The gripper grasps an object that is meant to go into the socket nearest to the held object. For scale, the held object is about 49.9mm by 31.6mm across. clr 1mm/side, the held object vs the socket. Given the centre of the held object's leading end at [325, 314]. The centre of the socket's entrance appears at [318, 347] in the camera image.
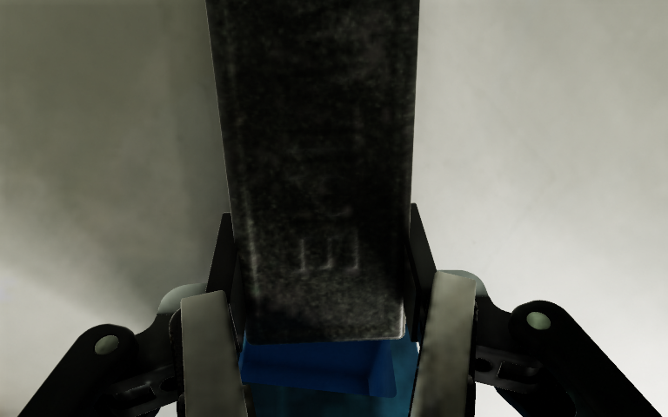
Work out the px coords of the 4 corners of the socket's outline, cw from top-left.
[250, 303], [386, 321], [397, 398], [234, 380]
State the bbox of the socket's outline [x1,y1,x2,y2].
[234, 303, 397, 398]
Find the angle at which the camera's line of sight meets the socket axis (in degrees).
42°
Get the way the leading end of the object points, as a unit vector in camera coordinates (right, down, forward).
[0.02, 0.92, 0.40]
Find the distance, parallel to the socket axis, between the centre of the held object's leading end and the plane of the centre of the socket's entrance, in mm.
11 mm
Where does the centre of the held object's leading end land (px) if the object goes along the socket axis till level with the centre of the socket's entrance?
[319, 336]
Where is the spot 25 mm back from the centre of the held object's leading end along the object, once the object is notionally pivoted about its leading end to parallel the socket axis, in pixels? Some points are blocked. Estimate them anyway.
[339, 258]
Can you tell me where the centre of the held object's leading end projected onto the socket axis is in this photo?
[324, 326]
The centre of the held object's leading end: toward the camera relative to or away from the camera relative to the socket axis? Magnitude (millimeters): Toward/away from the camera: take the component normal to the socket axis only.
away, 5 mm
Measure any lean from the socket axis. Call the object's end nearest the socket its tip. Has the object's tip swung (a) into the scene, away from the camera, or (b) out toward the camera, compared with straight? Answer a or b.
b
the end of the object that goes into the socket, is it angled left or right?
right
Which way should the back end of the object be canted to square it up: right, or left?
It should be canted right.
